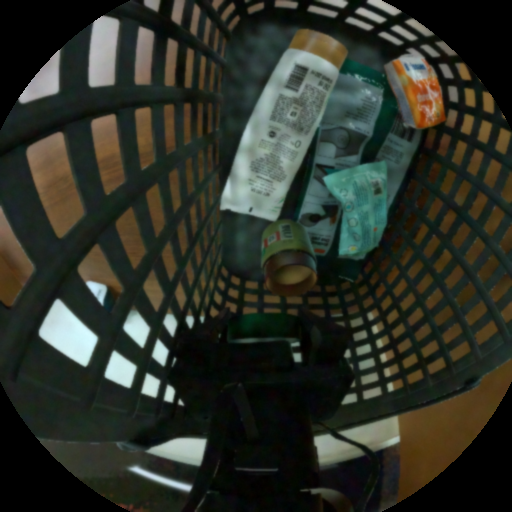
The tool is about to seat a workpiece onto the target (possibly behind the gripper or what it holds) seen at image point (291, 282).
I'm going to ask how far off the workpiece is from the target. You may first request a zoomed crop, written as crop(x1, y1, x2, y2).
crop(200, 210, 380, 390)
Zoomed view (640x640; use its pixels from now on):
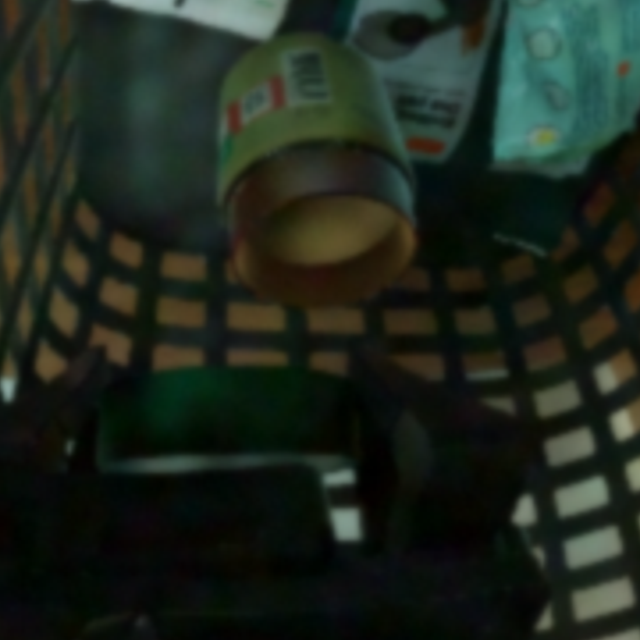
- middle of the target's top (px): (325, 257)
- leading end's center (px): (227, 397)
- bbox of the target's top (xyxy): [229, 190, 418, 311]
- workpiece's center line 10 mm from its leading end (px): (228, 434)
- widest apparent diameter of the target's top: 190 px
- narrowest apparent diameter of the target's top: 118 px
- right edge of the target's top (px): (419, 248)
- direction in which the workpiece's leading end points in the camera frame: [-0.01, -0.85, 0.53]
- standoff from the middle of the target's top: 49 mm
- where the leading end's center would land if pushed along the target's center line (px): (225, 252)
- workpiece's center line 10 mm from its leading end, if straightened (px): (228, 431)

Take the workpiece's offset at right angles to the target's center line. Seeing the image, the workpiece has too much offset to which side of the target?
The left

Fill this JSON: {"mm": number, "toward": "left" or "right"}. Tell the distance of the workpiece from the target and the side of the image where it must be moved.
{"mm": 31, "toward": "right"}

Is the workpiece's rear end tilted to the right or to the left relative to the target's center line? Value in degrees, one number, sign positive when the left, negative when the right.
1

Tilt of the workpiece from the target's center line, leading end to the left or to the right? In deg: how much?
1° right

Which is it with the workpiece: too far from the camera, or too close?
Too close to the camera, 7 mm.

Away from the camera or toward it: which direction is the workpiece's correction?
Away from the camera.

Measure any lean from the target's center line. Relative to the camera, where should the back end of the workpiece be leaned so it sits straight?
Toward the camera

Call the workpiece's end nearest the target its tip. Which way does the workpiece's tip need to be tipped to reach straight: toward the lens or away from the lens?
Away from the lens, by 15°.
